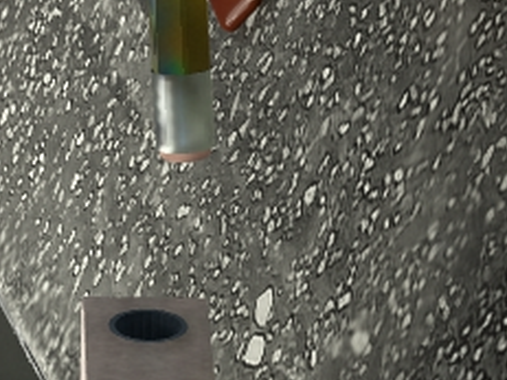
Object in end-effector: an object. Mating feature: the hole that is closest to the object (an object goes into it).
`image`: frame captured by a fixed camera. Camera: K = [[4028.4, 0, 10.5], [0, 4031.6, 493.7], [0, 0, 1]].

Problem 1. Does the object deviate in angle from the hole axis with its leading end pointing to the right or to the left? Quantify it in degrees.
Right, 5°

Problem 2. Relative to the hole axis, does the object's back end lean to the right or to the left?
Left

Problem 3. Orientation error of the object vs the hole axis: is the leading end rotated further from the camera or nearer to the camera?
Nearer

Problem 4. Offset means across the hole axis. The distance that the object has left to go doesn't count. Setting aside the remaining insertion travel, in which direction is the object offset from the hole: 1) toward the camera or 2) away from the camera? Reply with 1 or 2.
2

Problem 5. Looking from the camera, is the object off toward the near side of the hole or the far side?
Far side

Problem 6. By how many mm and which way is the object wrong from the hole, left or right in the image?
4.2 mm right

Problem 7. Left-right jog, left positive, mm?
4.2 mm

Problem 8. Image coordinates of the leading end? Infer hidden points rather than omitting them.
(186, 158)

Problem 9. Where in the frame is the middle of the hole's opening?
(148, 325)

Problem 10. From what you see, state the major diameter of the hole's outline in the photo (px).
68 px

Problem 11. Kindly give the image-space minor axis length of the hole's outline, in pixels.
29 px

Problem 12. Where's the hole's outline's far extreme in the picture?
(148, 311)

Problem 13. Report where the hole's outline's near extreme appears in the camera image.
(147, 340)

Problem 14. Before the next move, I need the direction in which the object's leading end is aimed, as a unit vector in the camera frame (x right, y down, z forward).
[0.06, 0.95, 0.31]

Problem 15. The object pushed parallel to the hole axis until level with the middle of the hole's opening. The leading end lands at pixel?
(180, 321)

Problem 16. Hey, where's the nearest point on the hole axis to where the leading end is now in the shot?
(153, 162)

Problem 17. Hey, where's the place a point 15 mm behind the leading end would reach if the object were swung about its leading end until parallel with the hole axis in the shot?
(190, 47)

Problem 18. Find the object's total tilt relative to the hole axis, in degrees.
10°
